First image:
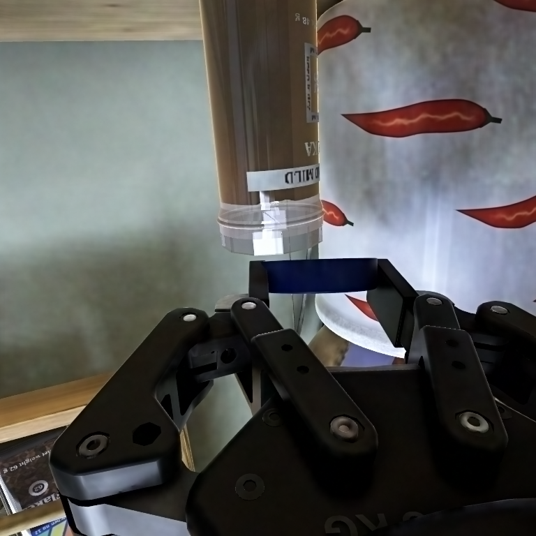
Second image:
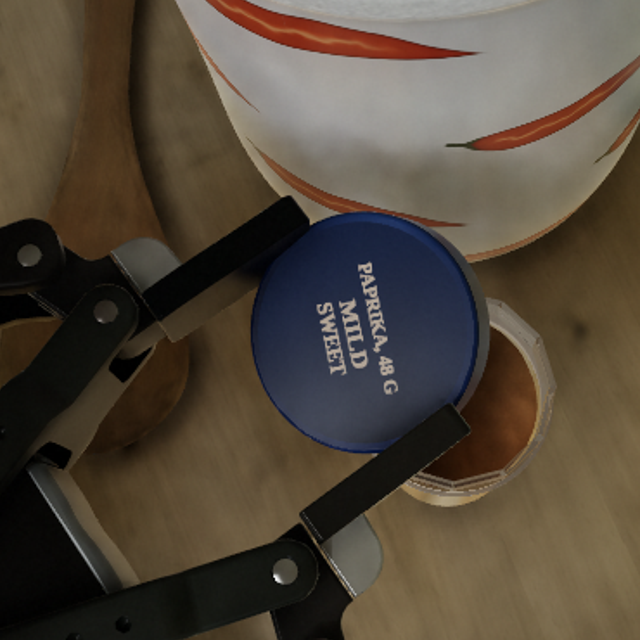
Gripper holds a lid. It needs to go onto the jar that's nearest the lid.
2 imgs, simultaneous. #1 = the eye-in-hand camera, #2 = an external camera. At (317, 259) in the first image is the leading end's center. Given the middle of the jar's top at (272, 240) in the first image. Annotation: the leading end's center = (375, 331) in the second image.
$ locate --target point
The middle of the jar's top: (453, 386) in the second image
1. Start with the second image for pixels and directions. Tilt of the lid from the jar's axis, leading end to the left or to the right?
Right
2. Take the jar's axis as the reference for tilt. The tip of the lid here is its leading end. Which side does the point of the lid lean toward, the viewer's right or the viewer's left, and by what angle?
The viewer's right, 13°
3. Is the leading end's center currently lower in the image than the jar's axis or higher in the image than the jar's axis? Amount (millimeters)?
11 mm higher
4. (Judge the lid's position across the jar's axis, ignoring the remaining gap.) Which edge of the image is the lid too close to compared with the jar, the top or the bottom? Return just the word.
top
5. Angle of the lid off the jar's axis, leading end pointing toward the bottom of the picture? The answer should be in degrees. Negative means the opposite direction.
-14
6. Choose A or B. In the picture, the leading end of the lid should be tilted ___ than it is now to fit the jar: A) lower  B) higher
A
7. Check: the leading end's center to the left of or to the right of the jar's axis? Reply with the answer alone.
Left
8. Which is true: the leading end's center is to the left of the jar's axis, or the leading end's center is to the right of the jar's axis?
Left
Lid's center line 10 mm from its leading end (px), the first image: (318, 283)
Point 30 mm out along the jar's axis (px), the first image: (277, 302)
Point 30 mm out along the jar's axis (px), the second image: (454, 358)
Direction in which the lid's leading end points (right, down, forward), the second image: [0.36, -0.02, 0.93]
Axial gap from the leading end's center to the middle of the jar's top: 9 mm
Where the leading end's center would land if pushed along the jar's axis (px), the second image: (378, 340)
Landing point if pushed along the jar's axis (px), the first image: (316, 240)
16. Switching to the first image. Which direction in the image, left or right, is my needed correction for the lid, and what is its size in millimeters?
Left, 19 mm
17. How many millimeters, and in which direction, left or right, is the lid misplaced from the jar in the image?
19 mm, right
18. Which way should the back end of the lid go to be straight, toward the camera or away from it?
Away from the camera, by 19°.
